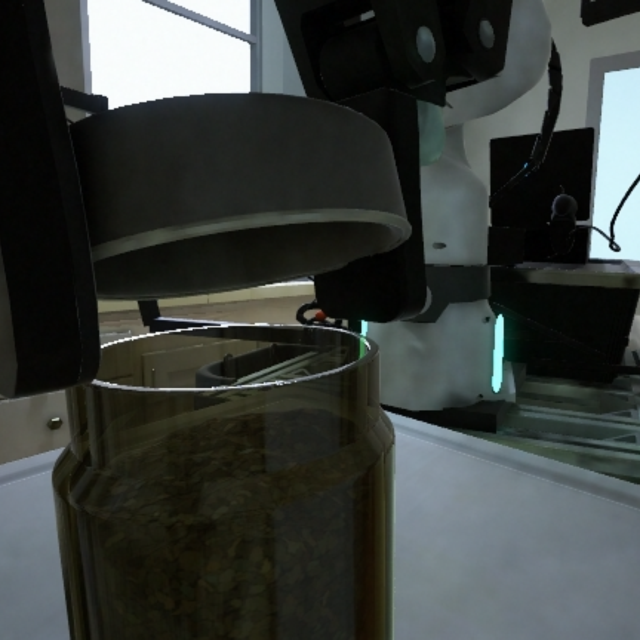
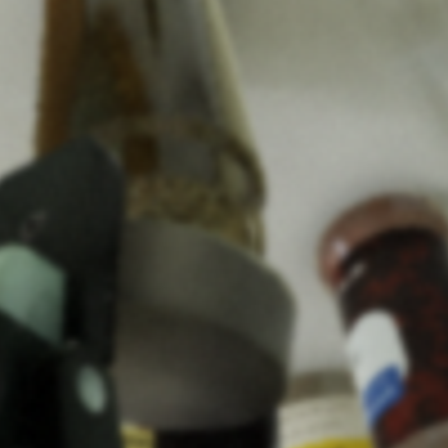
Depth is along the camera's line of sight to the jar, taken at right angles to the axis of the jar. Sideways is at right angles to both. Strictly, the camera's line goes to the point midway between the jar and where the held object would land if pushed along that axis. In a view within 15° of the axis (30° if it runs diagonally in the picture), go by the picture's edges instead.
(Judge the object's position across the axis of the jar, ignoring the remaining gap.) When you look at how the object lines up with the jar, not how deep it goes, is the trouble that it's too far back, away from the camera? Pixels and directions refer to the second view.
No

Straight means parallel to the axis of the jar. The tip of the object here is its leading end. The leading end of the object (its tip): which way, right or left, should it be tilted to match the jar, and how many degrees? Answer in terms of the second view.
Left, 14°

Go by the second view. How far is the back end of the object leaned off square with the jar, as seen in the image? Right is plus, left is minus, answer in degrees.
-14°

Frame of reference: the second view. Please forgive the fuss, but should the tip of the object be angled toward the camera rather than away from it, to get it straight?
No

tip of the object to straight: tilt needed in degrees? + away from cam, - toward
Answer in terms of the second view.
+8°

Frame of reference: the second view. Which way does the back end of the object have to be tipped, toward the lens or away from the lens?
Toward the lens
